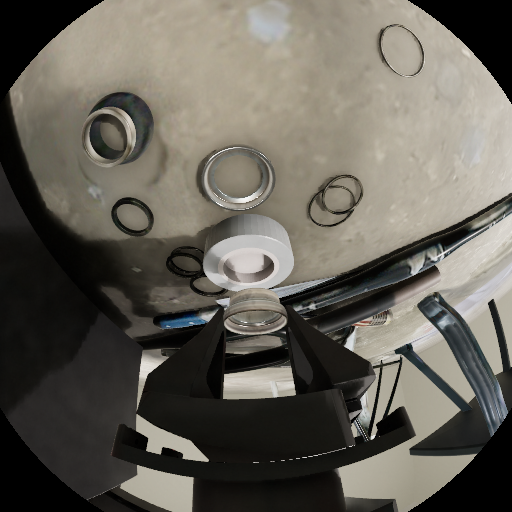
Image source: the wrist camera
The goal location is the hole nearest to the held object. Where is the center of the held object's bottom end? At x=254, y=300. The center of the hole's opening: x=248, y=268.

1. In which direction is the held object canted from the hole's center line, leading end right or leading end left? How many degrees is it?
1° right

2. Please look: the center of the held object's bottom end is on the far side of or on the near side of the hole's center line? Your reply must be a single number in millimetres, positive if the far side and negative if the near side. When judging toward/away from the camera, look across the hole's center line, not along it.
-5.0

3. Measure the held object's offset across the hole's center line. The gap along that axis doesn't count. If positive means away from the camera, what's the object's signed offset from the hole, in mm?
-5.0 mm

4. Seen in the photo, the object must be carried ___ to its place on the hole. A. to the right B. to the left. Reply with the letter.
B

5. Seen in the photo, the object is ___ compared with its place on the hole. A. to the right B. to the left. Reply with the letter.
A

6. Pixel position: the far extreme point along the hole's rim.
x=249, y=283

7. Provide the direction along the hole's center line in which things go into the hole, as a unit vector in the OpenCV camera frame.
[-0.06, -0.75, 0.65]

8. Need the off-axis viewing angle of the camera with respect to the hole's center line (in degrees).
53

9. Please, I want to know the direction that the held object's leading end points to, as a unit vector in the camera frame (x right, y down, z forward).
[-0.05, -0.75, 0.66]

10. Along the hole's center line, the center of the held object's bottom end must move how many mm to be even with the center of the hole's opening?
31.5 mm

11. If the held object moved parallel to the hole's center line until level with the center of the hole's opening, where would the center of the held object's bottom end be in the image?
x=251, y=264

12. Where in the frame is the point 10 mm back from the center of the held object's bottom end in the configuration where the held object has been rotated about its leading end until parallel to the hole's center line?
x=255, y=313
